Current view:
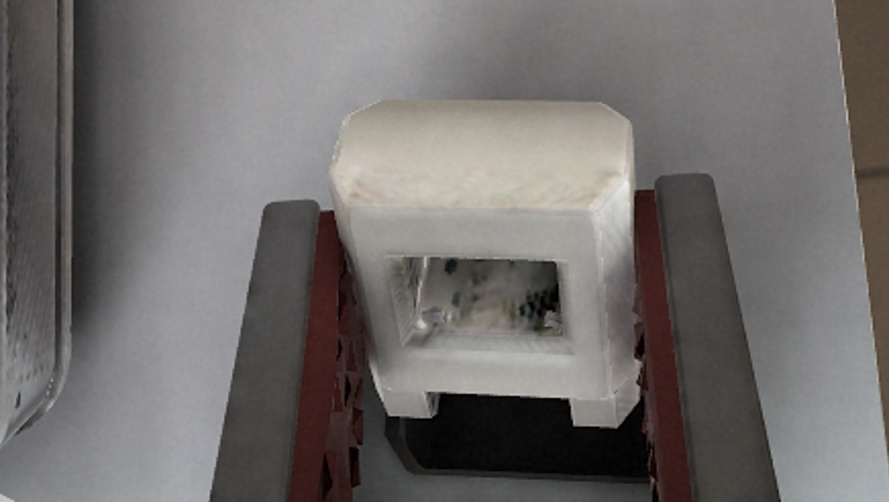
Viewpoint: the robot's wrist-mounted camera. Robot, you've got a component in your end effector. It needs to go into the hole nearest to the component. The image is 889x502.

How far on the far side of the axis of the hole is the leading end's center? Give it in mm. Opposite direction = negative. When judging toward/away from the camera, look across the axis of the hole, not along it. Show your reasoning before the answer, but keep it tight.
Leading end at [510, 386], hole at [536, 413]
Gap along the axis ≈ 4.3 mm
Pushed straight in, it lands at [509, 414]
Its miss has a component of 3.3 px toward the camera
Scale that way ≈ 7.24 px/mm
Offset = 3.3 / 7.24 = 0.5 mm
Final answer: -0.5
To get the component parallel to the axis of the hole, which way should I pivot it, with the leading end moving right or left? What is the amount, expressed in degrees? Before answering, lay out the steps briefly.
Leading end at [510, 386]
30 mm back along its center line: [480, 175]
If it were straight, that would be at [517, 157]
The difference has a component of 36.4 px left
At about 10.96 px/mm, that's 36.4 / 10.96 = 3.3 mm
Its back end leans asin(3.3 / 30) = 6° that way, so its leading end points right
Final answer: left, 6 degrees
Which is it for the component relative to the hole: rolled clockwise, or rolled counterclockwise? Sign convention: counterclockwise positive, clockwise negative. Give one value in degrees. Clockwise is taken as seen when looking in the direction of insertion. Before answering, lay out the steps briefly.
Across its leading end, its midline runs from [385, 380] to [638, 391]
Matched to the hole, that would run from [383, 390] to [638, 381]
So it's rolled about 6° clockwise
Final answer: -6
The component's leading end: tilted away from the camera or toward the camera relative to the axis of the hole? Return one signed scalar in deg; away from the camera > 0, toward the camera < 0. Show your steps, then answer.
If it were straight, the component would be seen about 43° from end-on
It's seen about 39° from end-on
Its back end leans 43 - 39 = 4° toward the camera, so its leading end points away from the camera
Final answer: 4
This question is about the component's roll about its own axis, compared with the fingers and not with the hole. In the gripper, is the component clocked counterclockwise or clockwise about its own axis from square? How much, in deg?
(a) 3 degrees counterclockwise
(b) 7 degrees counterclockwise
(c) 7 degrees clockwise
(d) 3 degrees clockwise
c
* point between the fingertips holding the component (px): [493, 257]
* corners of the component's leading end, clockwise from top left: [394, 339], [641, 349], [635, 436], [376, 423]
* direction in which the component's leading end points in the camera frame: [0.13, 0.77, 0.63]
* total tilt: 8 degrees
